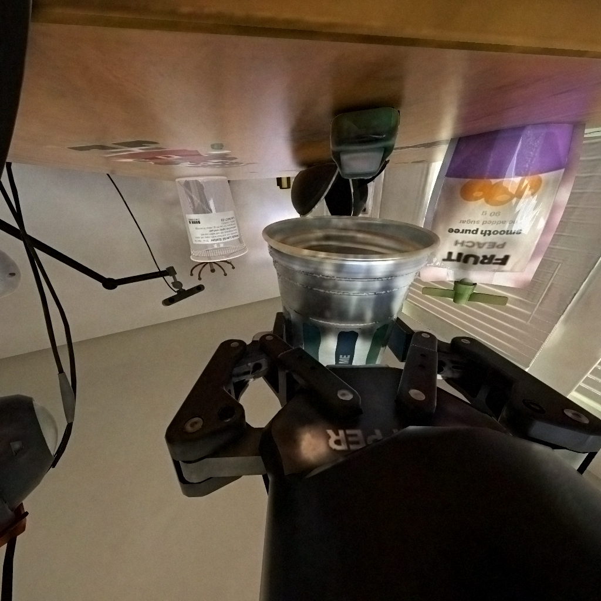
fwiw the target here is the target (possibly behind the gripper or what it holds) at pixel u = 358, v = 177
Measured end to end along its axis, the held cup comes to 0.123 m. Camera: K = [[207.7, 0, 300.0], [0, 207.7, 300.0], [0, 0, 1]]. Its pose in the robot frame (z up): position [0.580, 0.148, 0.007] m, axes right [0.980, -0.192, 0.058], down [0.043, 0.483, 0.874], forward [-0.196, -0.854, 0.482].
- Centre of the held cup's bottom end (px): (345,228)
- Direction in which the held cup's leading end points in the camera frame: [0.00, -0.86, -0.51]
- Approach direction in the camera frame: [-0.06, -0.87, -0.48]
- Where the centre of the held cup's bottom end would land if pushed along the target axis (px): (347,178)
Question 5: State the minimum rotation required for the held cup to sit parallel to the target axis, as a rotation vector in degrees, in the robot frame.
[-1, 4, 0]
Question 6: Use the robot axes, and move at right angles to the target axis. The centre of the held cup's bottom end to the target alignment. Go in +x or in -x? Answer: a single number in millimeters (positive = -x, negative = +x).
-5
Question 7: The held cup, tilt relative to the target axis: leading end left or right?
Right
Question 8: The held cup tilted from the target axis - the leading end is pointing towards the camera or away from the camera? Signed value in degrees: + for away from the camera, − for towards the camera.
-1
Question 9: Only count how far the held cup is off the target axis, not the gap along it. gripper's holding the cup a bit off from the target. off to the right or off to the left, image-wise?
to the left
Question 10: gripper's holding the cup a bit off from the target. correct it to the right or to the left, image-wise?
to the right
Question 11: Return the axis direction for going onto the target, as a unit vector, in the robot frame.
[0.00, 0.00, -1.00]
